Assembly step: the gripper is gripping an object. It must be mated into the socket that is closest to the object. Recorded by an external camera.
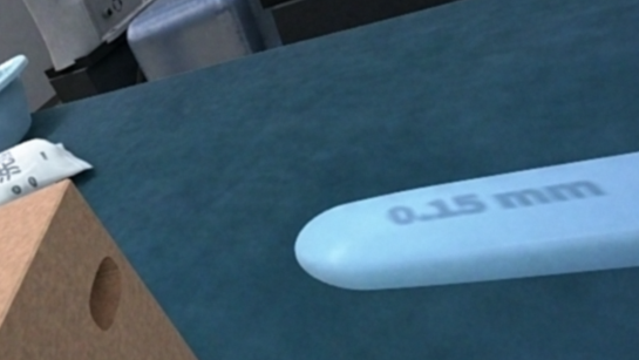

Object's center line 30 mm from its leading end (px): (572, 221)
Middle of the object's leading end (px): (295, 252)
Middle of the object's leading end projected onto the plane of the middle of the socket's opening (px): (107, 294)
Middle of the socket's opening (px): (106, 291)
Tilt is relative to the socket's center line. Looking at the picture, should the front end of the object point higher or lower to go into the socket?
lower
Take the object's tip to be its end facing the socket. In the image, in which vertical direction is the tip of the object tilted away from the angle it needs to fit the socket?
Up
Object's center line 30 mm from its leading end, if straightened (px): (579, 189)
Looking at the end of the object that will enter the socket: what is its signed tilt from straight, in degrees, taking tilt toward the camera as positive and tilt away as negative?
7°
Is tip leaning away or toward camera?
toward
